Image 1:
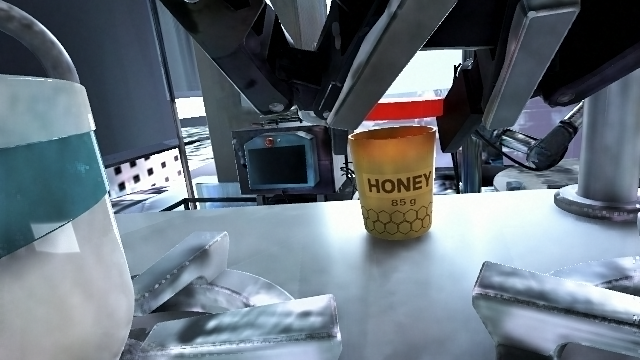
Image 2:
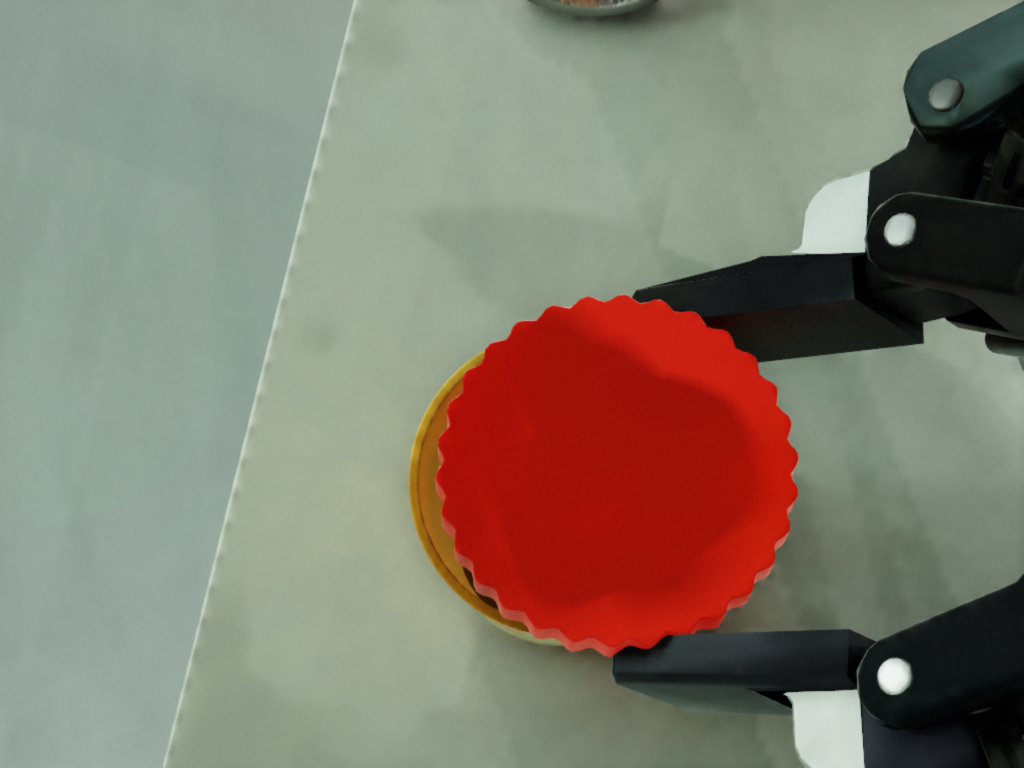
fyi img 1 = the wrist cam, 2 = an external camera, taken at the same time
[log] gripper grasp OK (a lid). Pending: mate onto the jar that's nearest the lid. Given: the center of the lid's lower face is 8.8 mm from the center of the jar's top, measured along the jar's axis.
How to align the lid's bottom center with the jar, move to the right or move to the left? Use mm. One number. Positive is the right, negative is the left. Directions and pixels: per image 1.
0
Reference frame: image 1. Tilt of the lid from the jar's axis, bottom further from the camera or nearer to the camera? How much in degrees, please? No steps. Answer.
Nearer, 1°
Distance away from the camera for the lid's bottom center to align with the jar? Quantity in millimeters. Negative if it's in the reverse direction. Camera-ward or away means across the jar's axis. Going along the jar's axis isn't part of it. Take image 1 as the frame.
7
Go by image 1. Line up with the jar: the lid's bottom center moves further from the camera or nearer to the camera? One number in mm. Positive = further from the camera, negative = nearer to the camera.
7
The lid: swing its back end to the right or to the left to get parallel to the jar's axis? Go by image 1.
Left
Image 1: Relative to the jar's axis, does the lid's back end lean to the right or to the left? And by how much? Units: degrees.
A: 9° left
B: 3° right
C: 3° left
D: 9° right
B
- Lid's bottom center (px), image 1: [390, 115]
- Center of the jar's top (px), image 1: [390, 131]
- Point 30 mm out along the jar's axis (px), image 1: [387, 71]
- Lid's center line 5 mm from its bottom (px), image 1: [390, 105]
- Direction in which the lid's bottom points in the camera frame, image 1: [0.05, 0.97, 0.25]
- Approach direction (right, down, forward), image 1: [0.11, 0.96, 0.25]
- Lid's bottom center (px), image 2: [615, 480]
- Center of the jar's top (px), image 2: [564, 480]
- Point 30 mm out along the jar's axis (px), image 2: [569, 439]
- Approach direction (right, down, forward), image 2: [0.00, 0.22, 0.98]
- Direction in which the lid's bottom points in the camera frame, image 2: [0.00, 0.28, 0.96]
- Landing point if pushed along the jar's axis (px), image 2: [612, 491]
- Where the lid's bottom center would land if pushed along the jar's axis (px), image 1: [391, 133]
